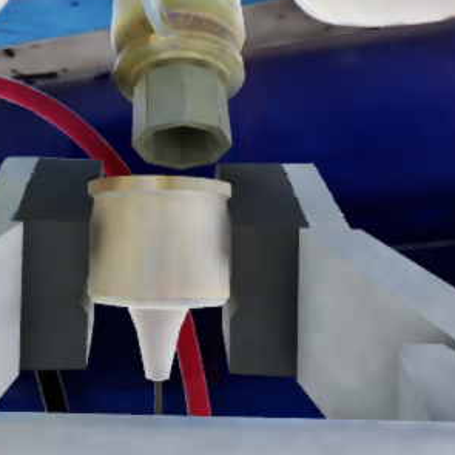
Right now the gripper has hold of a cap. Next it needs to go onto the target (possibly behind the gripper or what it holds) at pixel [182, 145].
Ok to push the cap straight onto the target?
No. Swing the cap's tail end 17° towards the camera, pivoting on its leading end. Shift the cap 3.2 mm right and 4.6 mm towards the camera. Then slide it straight on.
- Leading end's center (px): (159, 184)
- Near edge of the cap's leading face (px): (157, 175)
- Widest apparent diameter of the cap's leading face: 143 px
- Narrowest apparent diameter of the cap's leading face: 17 px
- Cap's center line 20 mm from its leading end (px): (157, 387)
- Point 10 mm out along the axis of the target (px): (185, 229)
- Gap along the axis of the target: 3.0 mm
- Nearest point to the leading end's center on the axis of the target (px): (182, 169)
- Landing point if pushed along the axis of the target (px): (159, 162)
